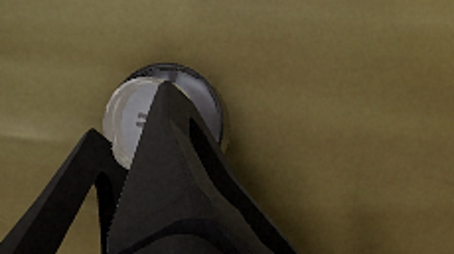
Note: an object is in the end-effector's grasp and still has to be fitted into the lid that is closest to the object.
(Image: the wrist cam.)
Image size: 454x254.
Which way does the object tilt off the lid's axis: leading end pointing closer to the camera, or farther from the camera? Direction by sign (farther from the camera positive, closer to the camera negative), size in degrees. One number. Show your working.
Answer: If it were straight, the object would be seen about 18° from end-on
It's seen about 27° from end-on
Its back end leans 27 - 18 = 9° farther from the camera, so its leading end points closer to the camera
So: -9

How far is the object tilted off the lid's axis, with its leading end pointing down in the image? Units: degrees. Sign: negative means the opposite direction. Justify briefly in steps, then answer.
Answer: Leading end at (158, 124)
10 mm back along its center line: (143, 124)
If it were straight, that would be at (148, 122)
The difference has a component of 2.9 px down in the image
At about 3.18 px/mm, that's 2.9 / 3.18 = 0.9 mm
Its back end leans asin(0.9 / 10) = 5° that way, so its leading end points up in the image
So: -5

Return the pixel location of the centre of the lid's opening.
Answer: (162, 124)

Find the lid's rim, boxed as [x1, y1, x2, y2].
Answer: [108, 65, 220, 185]

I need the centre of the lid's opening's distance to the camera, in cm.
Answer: 19.3 cm

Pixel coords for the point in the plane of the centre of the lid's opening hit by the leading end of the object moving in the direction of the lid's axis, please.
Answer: (162, 124)
